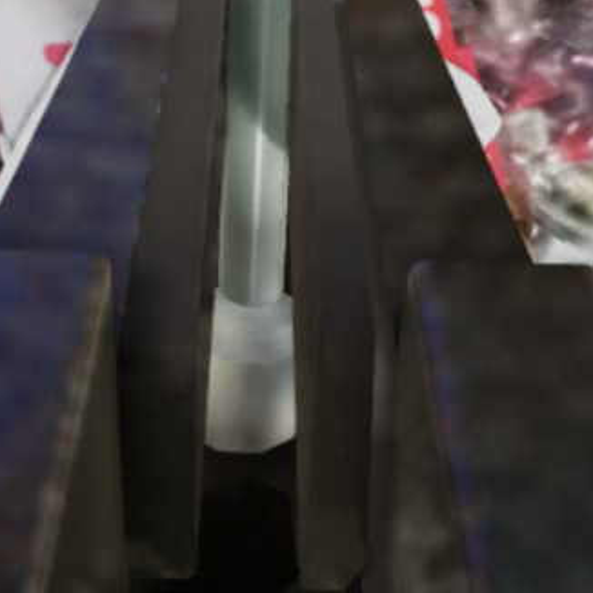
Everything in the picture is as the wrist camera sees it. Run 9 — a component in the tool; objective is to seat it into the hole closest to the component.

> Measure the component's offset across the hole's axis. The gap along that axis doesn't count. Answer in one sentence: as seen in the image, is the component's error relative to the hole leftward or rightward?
Its error is rightward.
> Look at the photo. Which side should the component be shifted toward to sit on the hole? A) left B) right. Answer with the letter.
A
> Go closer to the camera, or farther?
Closer.
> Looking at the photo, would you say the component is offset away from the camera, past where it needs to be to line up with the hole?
Yes
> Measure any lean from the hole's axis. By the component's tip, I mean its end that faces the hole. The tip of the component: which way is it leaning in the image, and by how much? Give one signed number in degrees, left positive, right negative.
9°
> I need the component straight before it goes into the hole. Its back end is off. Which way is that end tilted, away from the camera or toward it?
Away from the camera.
